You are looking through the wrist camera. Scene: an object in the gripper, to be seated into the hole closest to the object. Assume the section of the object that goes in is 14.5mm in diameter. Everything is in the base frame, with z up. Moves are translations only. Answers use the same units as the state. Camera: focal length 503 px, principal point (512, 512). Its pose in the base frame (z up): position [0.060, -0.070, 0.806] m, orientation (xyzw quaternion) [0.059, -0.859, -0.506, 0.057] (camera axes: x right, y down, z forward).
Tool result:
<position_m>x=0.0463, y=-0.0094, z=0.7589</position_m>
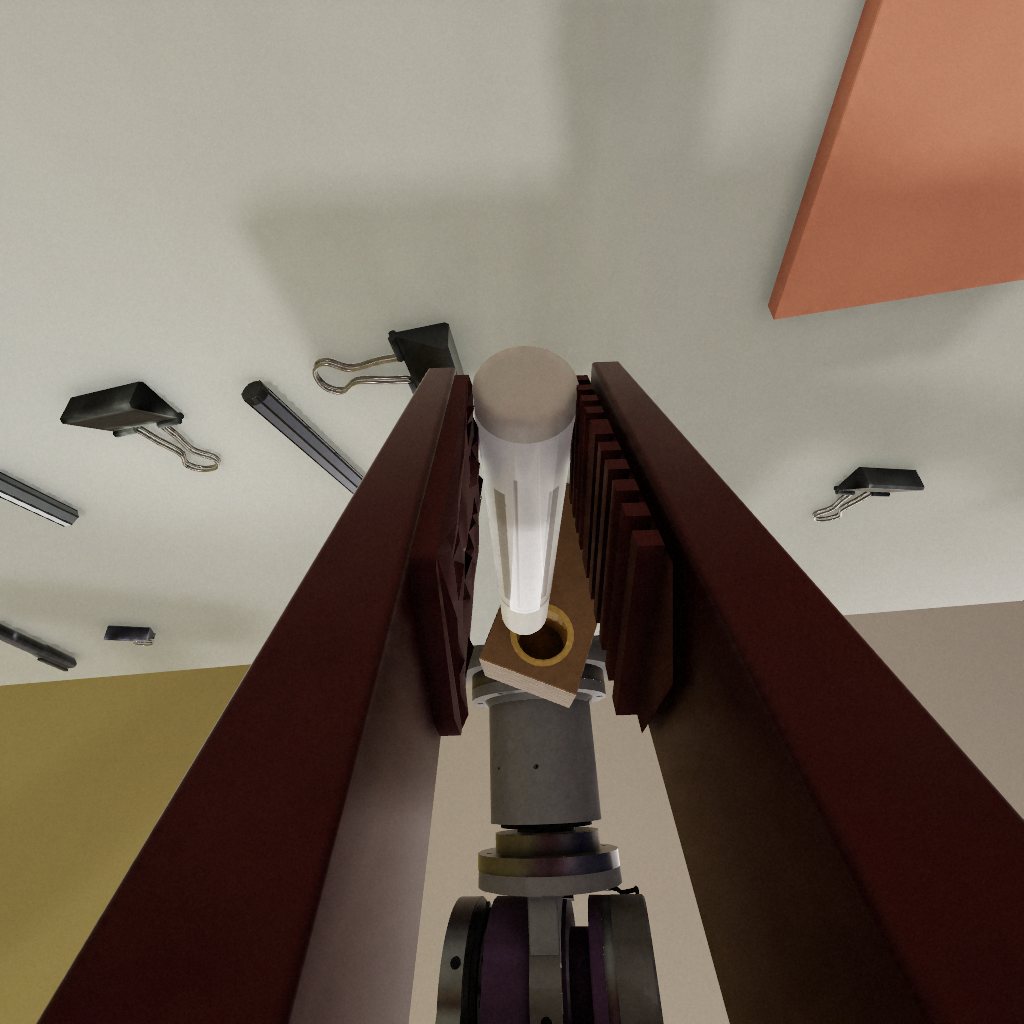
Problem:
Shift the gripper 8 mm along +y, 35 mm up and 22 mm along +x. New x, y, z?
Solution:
x=0.0683, y=-0.0014, z=0.7939
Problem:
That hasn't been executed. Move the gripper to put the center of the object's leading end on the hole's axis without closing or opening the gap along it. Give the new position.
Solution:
x=0.0401, y=-0.0105, z=0.7597
